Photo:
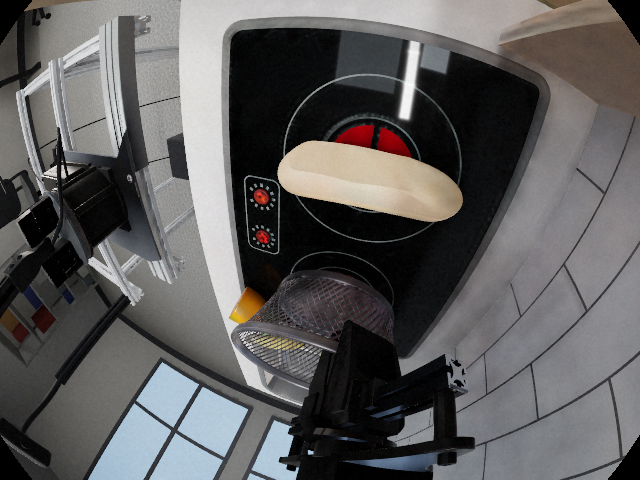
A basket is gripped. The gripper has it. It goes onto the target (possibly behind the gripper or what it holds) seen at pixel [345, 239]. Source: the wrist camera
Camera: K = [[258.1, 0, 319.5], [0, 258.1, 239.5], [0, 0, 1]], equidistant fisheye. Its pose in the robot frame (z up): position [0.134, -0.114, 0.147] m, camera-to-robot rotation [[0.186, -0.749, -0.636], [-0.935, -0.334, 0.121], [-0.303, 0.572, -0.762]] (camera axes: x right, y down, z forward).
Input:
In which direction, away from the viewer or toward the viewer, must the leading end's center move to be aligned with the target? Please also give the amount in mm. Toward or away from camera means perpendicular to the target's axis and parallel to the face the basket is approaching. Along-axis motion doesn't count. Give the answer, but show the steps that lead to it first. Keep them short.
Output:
Leading end at [335, 308], target at [345, 239]
Gap along the axis ≈ 32.0 mm
Pushed straight on, it lands at [345, 278]
Its miss has a component of 35.7 px away from the viewer
Scale that way ≈ 1.0 px/mm
Offset = 35.7 / 1.0 = 35.7 mm
Answer: Toward, 35.7 mm
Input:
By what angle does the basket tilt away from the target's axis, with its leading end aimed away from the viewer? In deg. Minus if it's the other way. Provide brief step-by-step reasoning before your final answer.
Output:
If it were straight, the basket would be seen about 53° from end-on
It's seen about 61° from end-on
Its back end leans 61 - 53 = 8° away from the viewer, so its leading end points toward the viewer
Answer: -8
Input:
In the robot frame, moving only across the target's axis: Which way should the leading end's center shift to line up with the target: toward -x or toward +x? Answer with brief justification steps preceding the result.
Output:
Move to the right ≈ -10.0 mm, along [0.00, -1.00, 0.00]
Move away from the viewer ≈ -35.8 mm, along [-1.00, 0.00, 0.00]
x: -10.0 × 0.0 + -35.8 × -1.0 = 35.8 mm
Answer: +x
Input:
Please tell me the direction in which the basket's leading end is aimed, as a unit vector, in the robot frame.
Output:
[0.13, 0.01, -0.99]
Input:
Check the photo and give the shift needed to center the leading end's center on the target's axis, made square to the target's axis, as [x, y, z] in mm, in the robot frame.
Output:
[35.8, 10.0, 0.0]
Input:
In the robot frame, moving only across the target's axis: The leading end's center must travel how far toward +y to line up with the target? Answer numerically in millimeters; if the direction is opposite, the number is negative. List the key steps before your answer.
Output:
Move to the right ≈ -10.0 mm, along [0.00, -1.00, 0.00]
Move away from the viewer ≈ -35.8 mm, along [-1.00, 0.00, 0.00]
y: -10.0 × -1.0 + -35.8 × 0.0 = 10.0 mm
Answer: 10.0
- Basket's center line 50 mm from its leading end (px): [311, 373]
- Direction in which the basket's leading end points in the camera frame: [0.32, -0.67, 0.67]
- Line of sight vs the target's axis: 38 degrees
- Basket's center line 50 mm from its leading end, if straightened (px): [312, 370]
